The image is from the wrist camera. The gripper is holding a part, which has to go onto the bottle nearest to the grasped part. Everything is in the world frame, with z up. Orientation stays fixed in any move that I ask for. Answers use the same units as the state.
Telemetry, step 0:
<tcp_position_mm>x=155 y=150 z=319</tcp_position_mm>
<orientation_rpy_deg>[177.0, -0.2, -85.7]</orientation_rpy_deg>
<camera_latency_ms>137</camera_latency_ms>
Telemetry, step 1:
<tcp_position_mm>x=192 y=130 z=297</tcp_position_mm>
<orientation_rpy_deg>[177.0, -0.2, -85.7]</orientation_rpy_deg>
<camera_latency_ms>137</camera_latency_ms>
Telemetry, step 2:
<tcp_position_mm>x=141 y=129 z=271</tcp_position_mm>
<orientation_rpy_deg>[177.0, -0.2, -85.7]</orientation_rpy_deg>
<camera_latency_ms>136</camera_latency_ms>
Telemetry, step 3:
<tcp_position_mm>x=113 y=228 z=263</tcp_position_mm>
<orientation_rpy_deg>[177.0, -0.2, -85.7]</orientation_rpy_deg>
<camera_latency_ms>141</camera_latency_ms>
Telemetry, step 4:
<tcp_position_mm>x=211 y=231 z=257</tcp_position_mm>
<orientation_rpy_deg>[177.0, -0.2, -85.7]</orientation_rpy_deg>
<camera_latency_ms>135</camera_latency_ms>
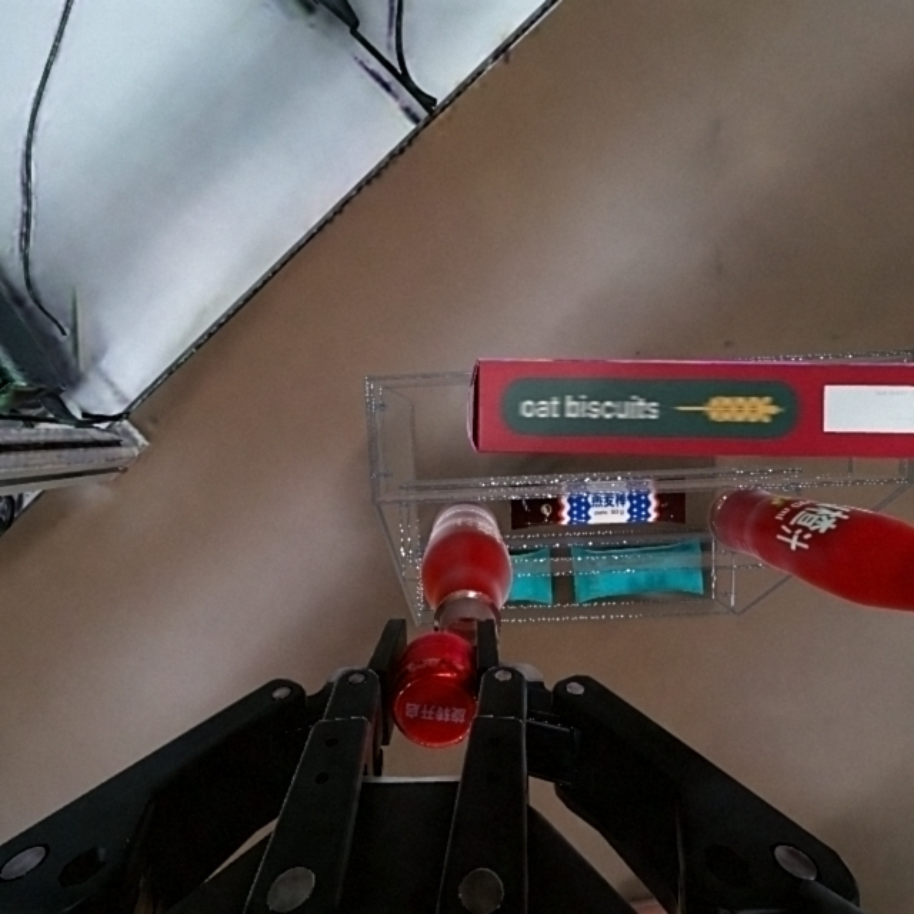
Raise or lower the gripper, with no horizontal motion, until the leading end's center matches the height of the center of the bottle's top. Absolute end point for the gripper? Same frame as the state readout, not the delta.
x=211 y=231 z=242
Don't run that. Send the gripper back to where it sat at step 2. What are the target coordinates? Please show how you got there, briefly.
Now at x=211 y=231 z=257
Move by x=-70 y=-102 z=14
x: 211 - 70 = 141
y: 231 - 102 = 129
z: 257 + 14 = 271
Answer: x=141 y=129 z=271
